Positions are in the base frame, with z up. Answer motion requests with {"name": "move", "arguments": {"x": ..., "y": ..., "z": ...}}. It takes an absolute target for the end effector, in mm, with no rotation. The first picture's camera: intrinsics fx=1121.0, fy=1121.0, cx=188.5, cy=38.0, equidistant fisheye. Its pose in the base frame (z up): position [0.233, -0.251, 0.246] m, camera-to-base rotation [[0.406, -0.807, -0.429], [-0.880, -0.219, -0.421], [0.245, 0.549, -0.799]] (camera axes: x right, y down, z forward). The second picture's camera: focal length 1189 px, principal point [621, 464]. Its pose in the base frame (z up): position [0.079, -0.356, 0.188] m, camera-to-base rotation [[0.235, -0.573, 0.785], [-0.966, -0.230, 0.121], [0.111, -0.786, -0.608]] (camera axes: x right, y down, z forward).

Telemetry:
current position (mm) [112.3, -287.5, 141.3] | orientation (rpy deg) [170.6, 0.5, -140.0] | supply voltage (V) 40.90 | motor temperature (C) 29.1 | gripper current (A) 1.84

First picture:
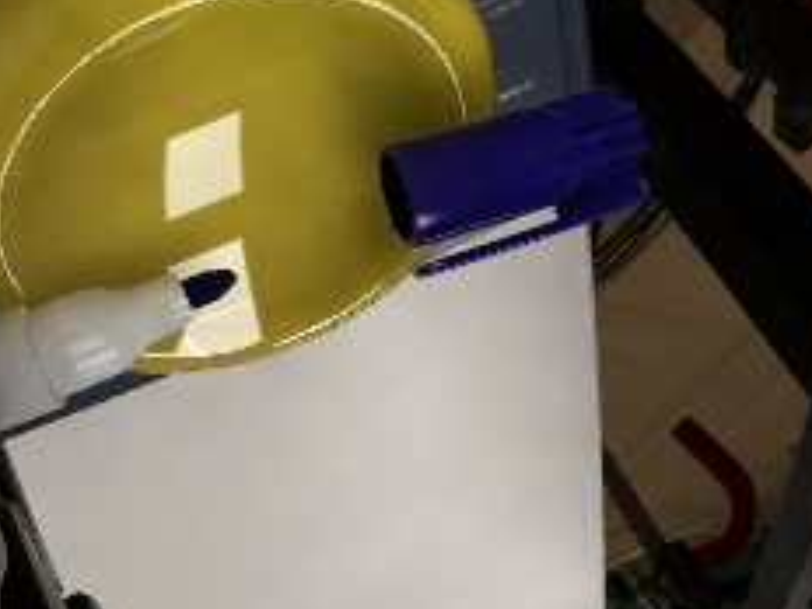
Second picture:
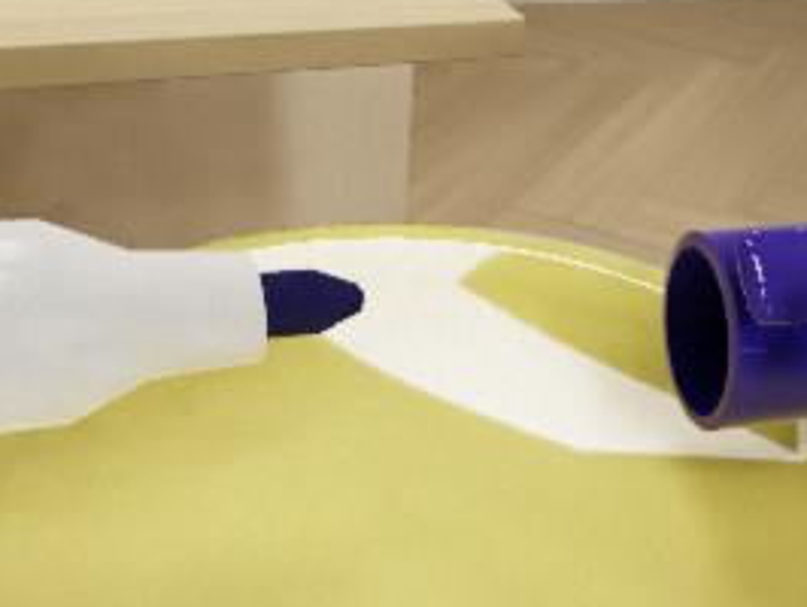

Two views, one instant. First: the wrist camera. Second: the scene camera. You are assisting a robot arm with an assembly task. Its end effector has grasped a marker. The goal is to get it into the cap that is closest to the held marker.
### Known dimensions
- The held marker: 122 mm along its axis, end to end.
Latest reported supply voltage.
40.90 V

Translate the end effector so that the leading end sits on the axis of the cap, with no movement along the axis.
{"name": "move", "arguments": {"x": 112.9, "y": -287.3, "z": 135.4}}

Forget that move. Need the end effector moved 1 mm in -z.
{"name": "move", "arguments": {"x": 112.3, "y": -287.5, "z": 140.3}}
